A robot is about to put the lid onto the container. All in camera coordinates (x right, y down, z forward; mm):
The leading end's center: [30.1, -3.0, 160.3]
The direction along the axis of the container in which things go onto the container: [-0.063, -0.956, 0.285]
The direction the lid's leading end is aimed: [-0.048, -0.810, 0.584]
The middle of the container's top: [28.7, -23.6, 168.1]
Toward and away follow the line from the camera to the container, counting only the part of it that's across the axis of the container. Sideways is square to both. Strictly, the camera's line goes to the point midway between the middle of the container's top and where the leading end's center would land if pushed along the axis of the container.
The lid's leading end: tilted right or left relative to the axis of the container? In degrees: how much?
Left, 3°
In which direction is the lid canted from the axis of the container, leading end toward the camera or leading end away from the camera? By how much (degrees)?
Away, 19°
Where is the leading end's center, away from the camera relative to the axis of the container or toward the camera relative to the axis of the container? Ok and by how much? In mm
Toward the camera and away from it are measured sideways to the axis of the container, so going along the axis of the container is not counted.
Toward, 1.5 mm
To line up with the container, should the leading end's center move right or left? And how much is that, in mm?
Left, 0.3 mm
